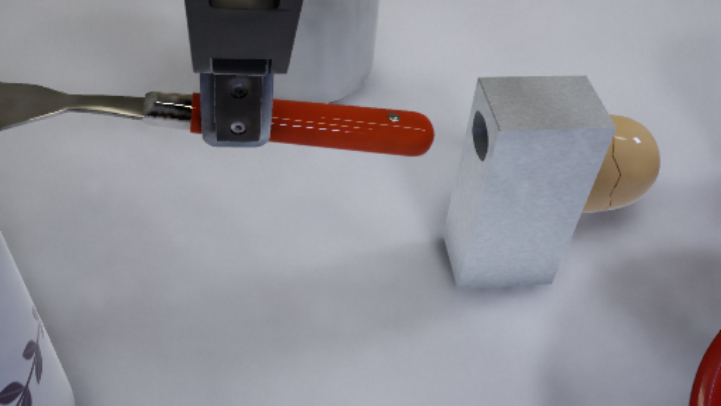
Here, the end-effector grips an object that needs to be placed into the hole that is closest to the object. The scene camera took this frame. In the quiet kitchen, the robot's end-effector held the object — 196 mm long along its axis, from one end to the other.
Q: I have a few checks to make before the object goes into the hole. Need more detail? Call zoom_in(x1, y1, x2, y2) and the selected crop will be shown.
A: zoom_in(270, 10, 540, 280)
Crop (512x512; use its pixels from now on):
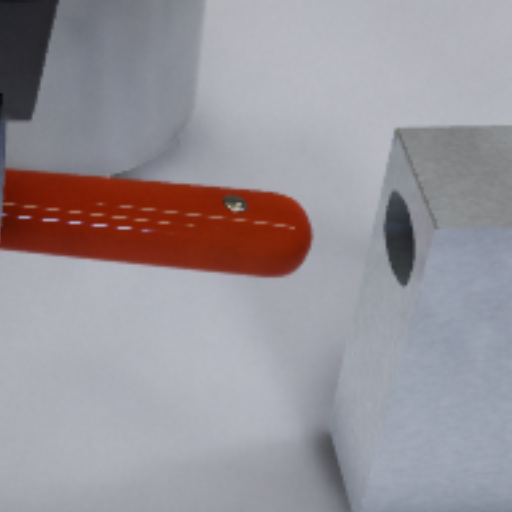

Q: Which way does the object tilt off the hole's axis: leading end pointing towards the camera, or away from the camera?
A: Away

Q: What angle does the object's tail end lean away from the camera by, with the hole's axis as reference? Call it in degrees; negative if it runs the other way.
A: -6

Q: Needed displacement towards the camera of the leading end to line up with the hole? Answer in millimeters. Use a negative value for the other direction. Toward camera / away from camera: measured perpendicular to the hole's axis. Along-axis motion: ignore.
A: 1

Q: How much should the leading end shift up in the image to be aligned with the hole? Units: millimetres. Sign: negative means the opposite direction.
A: 0

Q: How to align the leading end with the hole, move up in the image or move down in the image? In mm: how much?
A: 0 mm

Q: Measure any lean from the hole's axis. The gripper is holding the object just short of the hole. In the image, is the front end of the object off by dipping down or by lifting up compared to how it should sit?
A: down

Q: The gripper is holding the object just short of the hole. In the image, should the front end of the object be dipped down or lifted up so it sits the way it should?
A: up

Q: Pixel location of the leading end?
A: x=309, y=238

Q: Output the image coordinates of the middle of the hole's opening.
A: x=399, y=238

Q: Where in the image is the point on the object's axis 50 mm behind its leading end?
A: x=51, y=215

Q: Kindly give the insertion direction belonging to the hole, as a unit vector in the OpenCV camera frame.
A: [0.99, -0.04, 0.13]

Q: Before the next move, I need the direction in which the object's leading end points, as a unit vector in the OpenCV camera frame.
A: [0.97, 0.06, 0.25]

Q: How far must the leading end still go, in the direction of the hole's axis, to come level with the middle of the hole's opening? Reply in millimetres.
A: 17 mm

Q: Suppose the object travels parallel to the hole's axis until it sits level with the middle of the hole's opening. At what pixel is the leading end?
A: x=397, y=235
